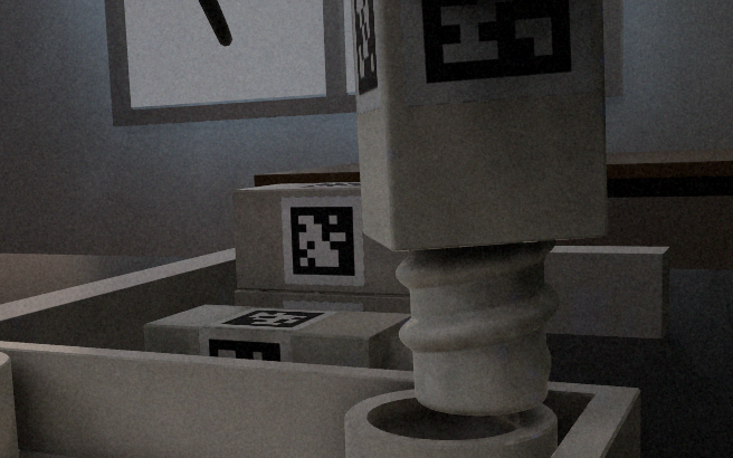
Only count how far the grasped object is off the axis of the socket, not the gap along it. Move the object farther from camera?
No
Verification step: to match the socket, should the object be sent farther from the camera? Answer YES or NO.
NO
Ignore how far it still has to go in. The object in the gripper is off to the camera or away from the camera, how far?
Away from the camera, 1.8 mm.
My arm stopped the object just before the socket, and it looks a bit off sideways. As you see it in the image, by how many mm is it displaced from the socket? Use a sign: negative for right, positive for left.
-5.6 mm
